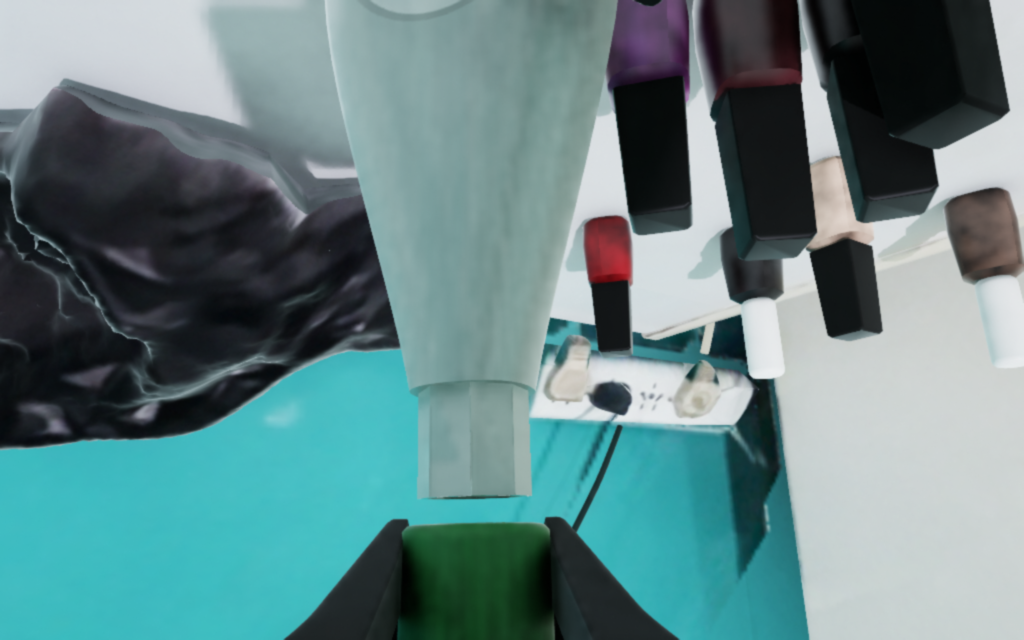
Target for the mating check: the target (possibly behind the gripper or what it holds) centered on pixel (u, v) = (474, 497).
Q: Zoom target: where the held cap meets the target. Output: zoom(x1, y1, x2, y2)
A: zoom(320, 390, 570, 640)
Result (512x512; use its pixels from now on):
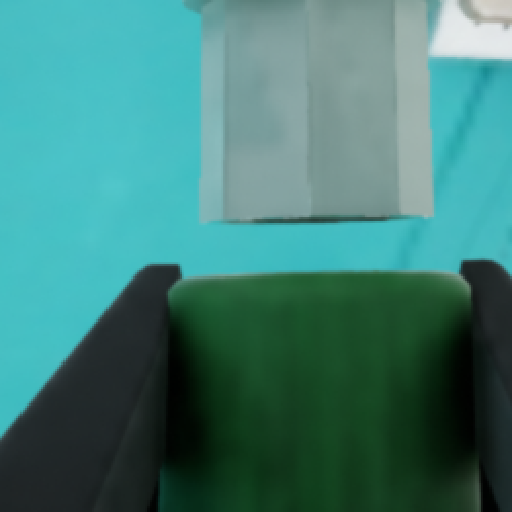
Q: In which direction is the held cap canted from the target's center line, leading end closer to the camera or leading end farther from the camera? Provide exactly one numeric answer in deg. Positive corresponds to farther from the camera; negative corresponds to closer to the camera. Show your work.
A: If it were straight, the held cap would be seen about 90° from end-on
It's seen about 89° from end-on
Its back end leans 90 - 89 = 1° closer to the camera, so its leading end points farther from the camera
=> 1
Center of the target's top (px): (316, 220)
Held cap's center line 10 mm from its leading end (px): (320, 417)
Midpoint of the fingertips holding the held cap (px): (320, 322)
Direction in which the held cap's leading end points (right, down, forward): [-0.02, -0.95, 0.31]
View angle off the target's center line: 88°
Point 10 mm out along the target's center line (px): (318, 357)
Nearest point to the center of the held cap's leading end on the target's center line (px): (317, 274)
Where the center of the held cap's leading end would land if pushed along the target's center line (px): (318, 219)
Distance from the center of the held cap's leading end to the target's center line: 1.9 mm
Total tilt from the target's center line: 2°
